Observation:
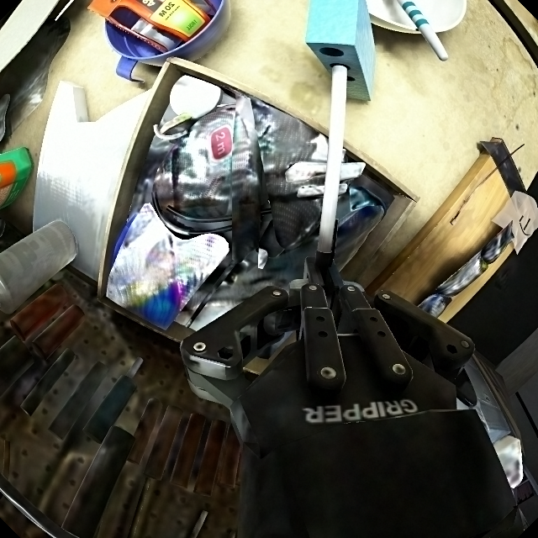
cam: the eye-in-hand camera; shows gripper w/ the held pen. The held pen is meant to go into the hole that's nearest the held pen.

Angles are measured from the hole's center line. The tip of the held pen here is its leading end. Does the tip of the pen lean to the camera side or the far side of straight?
It leans to the far side, by 6°.
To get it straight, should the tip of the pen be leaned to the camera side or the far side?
Lean it 6° to the camera side.
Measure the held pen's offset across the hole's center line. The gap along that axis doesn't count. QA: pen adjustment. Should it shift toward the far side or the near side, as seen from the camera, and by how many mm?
Far side, 3.5 mm
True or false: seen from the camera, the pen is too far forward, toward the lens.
True
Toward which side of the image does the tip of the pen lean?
Left
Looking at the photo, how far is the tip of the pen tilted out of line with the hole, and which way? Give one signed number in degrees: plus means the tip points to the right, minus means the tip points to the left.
-4°
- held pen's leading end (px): (339, 67)
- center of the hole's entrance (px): (340, 66)
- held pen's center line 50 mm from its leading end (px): (335, 147)
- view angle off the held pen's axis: 66 degrees
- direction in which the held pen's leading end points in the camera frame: [0.06, -0.92, -0.39]
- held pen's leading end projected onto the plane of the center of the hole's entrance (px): (340, 65)
